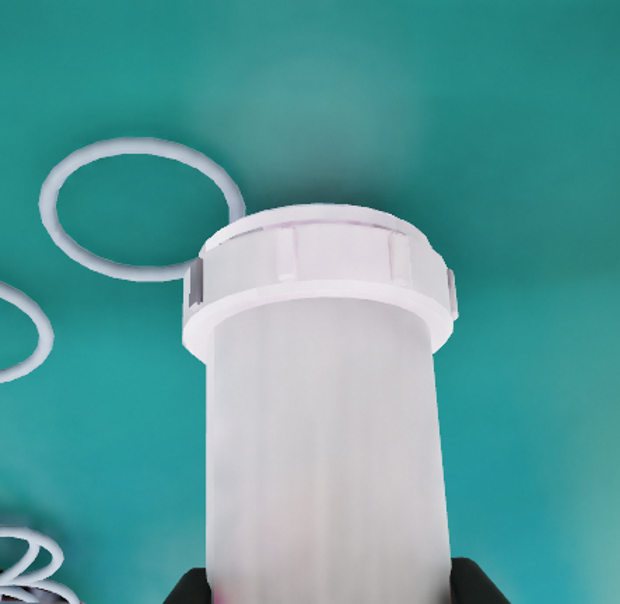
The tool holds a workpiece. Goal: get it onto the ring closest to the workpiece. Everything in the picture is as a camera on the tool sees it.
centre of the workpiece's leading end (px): (315, 256)
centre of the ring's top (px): (143, 219)
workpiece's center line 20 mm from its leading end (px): (322, 424)
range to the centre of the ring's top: 12.8 cm
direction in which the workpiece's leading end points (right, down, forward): [-0.05, -0.92, 0.40]
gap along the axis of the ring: 8.1 mm
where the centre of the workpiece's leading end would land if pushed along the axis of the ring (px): (312, 205)
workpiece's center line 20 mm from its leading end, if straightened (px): (324, 403)
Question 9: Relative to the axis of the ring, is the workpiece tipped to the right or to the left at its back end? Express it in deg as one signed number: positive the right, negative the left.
0.6
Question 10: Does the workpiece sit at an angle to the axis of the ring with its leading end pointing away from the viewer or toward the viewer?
toward
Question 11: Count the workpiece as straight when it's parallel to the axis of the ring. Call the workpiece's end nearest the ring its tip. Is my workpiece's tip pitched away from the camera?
No.
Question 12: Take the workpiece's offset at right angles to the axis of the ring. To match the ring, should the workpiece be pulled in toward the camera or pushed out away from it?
Pushed out
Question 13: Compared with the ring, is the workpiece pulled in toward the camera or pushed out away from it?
Pulled in
